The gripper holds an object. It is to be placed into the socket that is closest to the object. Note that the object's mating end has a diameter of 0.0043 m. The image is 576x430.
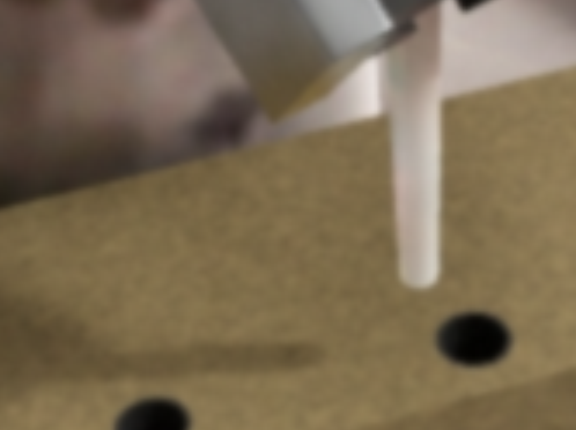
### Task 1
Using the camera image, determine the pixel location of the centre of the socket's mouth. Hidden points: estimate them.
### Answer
[473, 339]
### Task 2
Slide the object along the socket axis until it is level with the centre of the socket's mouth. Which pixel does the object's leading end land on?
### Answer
[423, 348]
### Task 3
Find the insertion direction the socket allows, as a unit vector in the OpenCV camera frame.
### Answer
[0.10, 0.77, 0.64]
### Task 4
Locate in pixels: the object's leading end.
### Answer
[419, 274]
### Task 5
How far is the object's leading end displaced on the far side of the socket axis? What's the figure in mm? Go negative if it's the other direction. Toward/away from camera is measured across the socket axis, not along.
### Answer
-1.0
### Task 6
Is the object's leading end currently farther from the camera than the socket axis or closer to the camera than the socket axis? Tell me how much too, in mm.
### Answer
Closer, 1.0 mm
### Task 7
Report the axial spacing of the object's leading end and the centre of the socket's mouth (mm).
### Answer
9.4 mm
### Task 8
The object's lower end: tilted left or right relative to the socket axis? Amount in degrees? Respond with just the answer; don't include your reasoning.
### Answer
Left, 0.5°
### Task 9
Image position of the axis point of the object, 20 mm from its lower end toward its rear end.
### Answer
[411, 98]
